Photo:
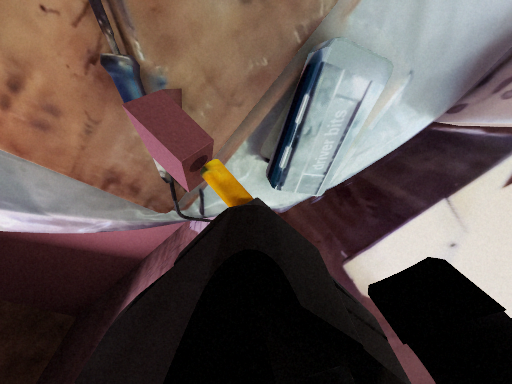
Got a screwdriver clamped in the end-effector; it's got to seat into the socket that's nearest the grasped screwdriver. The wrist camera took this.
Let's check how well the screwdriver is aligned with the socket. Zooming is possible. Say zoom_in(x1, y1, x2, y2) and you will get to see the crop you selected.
zoom_in(170, 110, 270, 210)
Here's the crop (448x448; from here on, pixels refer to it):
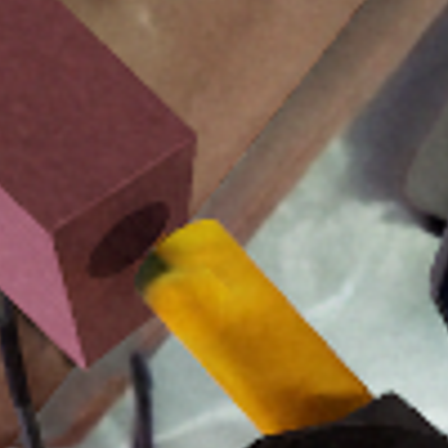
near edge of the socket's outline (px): [113, 226]
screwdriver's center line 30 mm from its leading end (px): [275, 366]
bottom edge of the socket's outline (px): [91, 277]
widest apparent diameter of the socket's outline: 105 px
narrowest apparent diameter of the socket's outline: 41 px
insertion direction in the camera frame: [-0.72, -0.70, -0.01]
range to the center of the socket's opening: 13.1 cm
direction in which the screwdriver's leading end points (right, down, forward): [-0.67, -0.74, 0.08]
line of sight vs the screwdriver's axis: 65°
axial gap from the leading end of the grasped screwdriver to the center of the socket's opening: 0.59 cm
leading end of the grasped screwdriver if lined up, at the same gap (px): [153, 264]
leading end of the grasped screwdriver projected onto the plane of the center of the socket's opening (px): [134, 211]
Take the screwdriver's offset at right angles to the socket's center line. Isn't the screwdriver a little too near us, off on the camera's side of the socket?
Yes
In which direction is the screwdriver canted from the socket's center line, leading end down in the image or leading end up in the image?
up
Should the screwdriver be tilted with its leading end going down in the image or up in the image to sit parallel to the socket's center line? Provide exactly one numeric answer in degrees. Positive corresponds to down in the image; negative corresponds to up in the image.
4
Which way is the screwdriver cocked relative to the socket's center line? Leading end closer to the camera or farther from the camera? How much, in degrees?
farther, 4°
